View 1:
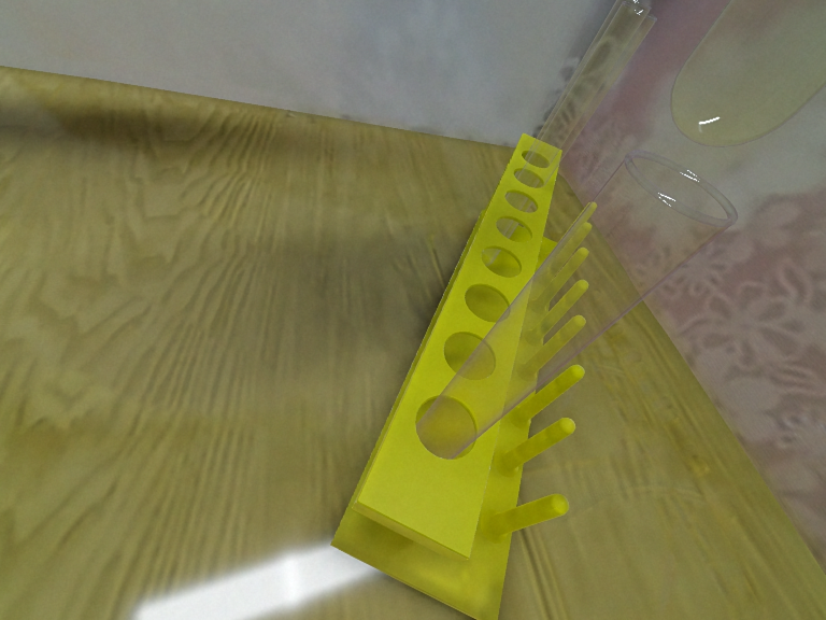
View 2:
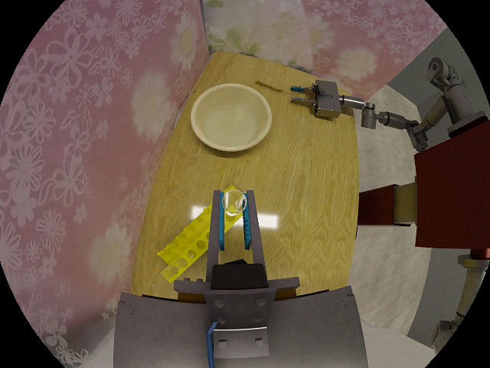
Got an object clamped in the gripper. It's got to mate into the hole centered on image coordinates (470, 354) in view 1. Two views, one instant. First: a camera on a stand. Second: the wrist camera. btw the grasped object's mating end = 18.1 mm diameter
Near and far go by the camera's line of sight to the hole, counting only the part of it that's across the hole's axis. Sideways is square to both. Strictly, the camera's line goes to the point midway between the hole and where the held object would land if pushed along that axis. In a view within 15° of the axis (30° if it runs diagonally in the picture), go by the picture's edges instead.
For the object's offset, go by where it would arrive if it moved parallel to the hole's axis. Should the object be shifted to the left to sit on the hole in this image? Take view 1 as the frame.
Yes
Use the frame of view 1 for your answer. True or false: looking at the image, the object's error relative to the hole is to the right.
True
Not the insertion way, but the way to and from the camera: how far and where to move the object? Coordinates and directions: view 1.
5.9 mm farther from the camera
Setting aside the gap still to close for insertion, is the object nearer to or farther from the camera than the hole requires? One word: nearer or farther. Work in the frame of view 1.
nearer
